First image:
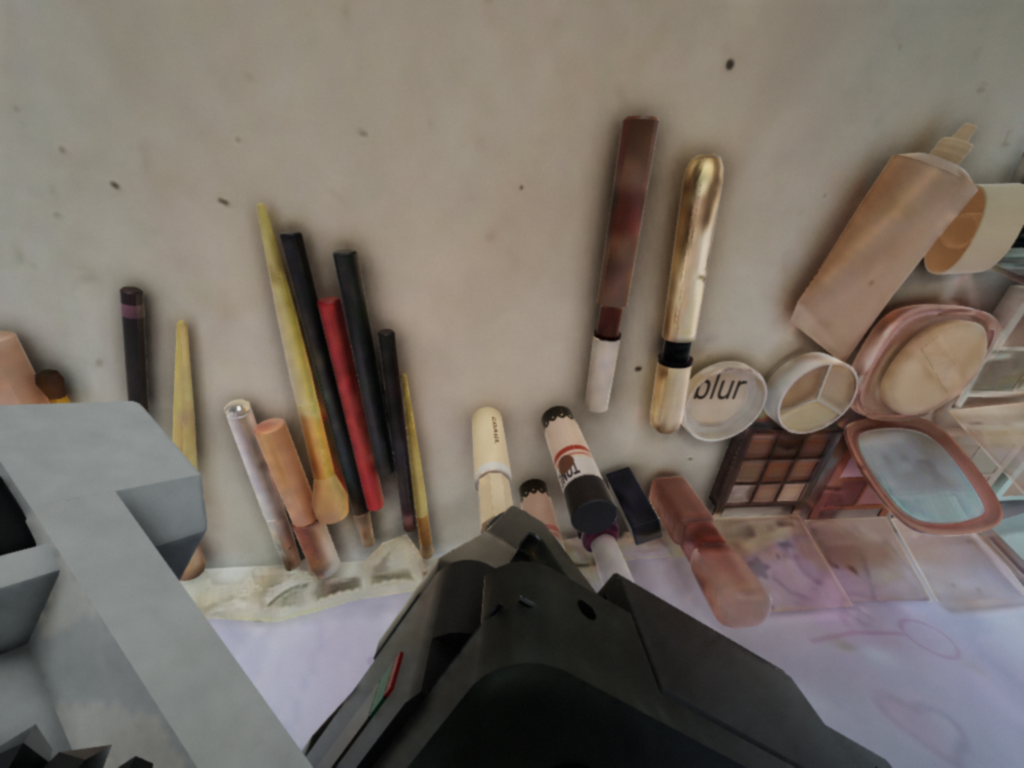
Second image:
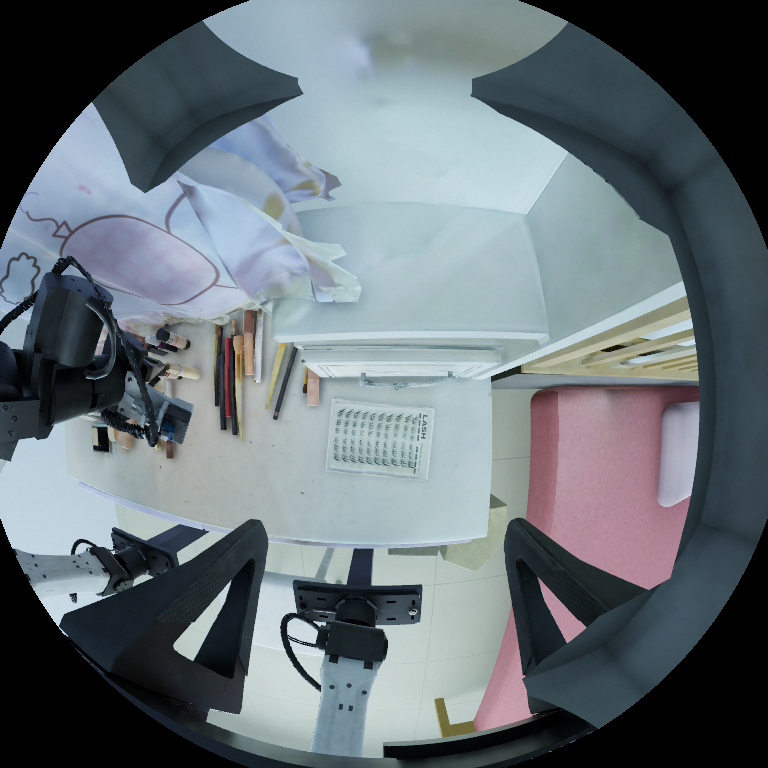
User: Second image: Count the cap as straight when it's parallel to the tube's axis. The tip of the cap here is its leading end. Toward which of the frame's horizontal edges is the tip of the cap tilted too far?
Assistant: Toward the top edge
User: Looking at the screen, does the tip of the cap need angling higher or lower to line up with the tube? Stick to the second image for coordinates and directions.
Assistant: Lower
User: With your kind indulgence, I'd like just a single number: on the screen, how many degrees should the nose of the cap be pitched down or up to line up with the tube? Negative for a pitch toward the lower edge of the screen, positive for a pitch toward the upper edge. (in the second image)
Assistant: -5°
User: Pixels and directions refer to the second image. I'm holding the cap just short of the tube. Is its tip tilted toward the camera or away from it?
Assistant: Toward the camera.
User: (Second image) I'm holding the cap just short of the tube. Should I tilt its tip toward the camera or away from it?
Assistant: Away from the camera.
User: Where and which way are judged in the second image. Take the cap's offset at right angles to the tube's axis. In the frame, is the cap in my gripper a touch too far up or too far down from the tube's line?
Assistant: down
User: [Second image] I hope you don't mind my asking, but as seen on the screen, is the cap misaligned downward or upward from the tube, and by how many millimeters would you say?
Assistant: Downward, 5.9 mm
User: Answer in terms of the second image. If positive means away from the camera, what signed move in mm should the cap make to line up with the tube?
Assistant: -2.1 mm
